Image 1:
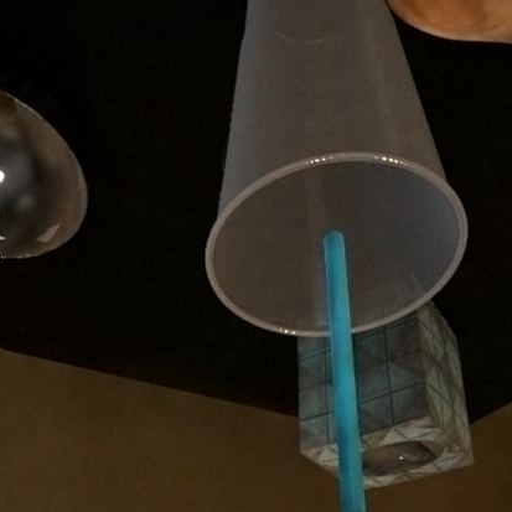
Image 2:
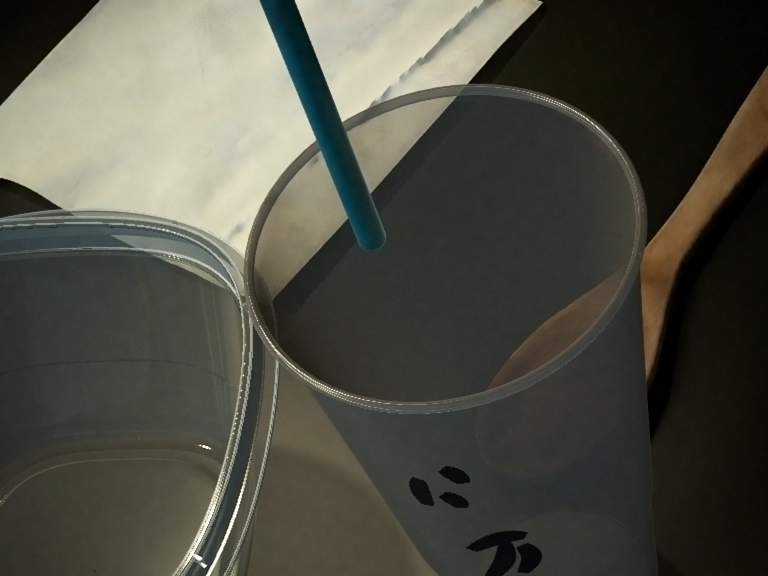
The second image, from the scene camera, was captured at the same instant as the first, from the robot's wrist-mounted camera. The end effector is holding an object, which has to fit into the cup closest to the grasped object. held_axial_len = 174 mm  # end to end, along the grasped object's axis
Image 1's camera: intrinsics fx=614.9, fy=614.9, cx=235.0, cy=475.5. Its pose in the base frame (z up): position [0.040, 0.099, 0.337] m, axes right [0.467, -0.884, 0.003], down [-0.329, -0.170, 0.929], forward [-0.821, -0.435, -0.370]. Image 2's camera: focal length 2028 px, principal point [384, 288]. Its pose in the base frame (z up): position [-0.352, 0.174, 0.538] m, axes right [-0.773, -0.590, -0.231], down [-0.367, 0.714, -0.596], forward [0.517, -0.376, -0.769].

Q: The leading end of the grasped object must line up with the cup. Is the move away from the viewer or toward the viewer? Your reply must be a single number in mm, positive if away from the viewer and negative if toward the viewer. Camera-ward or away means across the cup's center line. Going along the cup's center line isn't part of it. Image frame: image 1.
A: 15.9
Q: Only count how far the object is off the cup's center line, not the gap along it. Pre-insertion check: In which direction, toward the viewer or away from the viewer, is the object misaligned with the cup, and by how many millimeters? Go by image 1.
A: Toward the viewer, 15.9 mm
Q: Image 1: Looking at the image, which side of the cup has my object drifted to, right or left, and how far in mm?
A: Right, 0.9 mm
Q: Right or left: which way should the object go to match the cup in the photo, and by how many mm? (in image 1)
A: Left, 0.9 mm
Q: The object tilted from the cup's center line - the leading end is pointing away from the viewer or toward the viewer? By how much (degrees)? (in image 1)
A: 0°
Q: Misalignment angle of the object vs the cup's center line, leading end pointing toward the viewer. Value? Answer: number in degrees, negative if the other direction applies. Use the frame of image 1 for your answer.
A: 0
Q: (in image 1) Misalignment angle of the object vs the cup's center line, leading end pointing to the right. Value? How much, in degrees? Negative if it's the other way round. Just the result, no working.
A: 0
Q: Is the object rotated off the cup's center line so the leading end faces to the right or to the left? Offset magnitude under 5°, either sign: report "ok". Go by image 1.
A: ok
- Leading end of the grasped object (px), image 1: [333, 236]
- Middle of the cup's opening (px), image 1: [332, 264]
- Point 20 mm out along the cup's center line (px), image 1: [336, 307]
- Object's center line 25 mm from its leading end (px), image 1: [337, 293]
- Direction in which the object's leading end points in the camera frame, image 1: [0.00, -0.93, 0.38]
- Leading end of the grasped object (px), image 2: [373, 241]
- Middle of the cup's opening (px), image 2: [440, 236]
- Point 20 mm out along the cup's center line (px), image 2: [421, 182]
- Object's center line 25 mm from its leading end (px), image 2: [346, 174]
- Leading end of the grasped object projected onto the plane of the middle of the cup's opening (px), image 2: [374, 245]
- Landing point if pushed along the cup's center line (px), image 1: [333, 233]
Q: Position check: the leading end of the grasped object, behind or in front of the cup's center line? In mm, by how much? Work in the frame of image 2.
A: 4.5 mm behind
